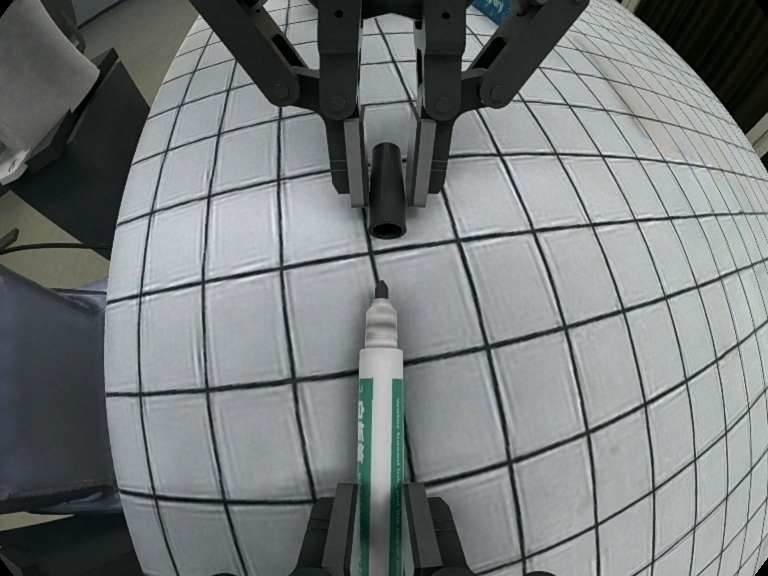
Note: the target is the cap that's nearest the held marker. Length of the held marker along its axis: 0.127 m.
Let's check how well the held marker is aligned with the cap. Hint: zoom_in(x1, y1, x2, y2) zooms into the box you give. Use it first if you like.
zoom_in(260, 190, 460, 390)
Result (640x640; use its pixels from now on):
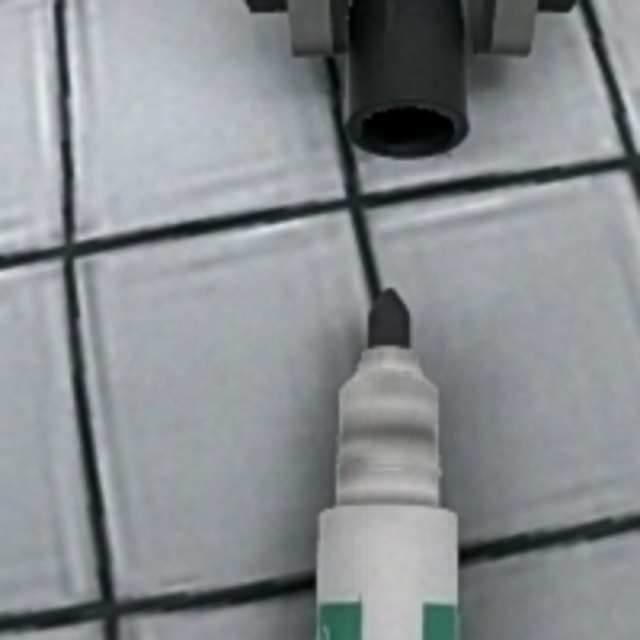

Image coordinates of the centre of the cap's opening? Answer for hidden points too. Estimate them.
[407, 131]

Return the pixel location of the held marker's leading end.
[389, 289]

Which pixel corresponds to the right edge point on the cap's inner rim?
[455, 131]

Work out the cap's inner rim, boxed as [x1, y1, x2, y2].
[359, 107, 455, 153]

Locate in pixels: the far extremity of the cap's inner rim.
[407, 154]

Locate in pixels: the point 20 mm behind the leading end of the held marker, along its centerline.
[388, 460]

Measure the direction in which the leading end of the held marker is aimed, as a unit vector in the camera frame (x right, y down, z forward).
[0.00, -0.94, 0.33]

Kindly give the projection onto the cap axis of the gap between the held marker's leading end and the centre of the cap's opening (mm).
22

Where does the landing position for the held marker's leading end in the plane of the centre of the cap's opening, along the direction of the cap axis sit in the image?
[388, 122]

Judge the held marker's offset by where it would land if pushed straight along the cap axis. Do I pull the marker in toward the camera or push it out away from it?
Push it out away from the camera, 2 mm.

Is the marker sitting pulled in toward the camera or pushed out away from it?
Pulled in toward the camera, 2 mm.

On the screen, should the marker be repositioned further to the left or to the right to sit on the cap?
It should be repositioned further to the right.

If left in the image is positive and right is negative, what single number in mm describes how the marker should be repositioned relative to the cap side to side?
-2 mm

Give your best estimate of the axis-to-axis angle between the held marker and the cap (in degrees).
1
